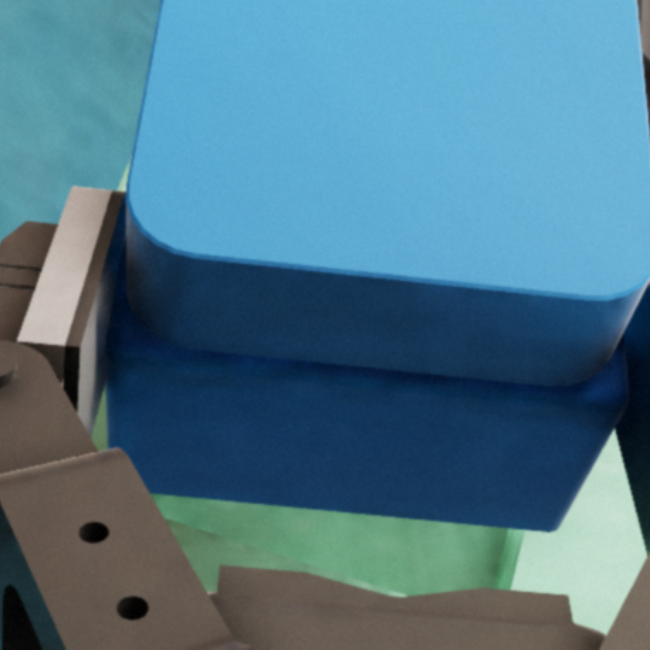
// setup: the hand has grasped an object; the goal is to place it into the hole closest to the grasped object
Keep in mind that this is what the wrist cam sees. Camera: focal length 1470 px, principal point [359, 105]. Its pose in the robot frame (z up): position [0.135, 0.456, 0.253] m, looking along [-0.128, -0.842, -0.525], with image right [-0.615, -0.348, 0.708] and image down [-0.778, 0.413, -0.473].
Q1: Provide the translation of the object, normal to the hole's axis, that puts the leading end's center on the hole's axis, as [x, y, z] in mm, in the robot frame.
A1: [-2.3, -0.3, 1.6]

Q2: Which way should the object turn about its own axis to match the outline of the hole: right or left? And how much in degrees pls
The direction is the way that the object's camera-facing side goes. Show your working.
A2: Across its leading end, its midline runs from [139, 292] to [554, 336]
Matched to the hole, that would run from [151, 253] to [551, 376]
So it's rolled about 13° right
Final answer: 13° left

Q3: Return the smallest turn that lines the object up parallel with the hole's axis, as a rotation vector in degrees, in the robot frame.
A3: [-10, -1, 7]

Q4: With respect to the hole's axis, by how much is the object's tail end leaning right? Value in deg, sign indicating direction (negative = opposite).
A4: 3

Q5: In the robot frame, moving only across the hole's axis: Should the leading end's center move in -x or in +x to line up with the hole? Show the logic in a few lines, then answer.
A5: Move right ≈ 2.8 mm, along [-0.72, -0.27, 0.64]
Move away from the camera ≈ -0.6 mm, along [0.54, -0.80, 0.26]
x: 2.8 × -0.72 + -0.6 × 0.54 = -2.3 mm
Final answer: -x

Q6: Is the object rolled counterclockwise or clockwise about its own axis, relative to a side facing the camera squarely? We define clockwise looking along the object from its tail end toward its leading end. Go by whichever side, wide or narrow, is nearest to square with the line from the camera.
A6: counterclockwise

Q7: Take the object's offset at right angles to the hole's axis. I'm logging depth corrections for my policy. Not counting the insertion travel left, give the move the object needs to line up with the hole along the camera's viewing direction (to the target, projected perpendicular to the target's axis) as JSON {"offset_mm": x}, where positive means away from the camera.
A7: {"offset_mm": -0.6}

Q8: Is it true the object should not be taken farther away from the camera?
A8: Yes

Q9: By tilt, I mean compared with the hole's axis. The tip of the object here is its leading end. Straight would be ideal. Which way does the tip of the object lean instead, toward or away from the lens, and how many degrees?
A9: Toward the lens, 12°

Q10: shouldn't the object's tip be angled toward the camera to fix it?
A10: no

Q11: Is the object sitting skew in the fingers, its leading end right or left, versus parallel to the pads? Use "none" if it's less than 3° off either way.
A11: none

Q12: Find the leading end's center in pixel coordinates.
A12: [348, 314]

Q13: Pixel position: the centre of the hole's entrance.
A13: [358, 366]

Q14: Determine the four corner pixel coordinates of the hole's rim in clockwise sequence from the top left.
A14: [235, 142], [593, 247], [502, 625], [100, 497]

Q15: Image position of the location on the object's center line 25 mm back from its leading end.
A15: [368, 224]

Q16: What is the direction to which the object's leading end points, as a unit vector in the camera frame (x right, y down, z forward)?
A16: [-0.12, 0.62, 0.77]

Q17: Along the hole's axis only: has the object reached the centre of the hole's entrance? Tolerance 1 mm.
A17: no

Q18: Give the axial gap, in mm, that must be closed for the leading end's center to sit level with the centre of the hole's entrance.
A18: 23.1 mm

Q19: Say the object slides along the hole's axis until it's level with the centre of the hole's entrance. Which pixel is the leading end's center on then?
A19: [343, 360]

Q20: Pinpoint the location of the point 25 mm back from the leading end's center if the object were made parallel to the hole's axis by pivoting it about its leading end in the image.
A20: [356, 254]

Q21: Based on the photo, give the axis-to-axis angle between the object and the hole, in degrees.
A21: 12
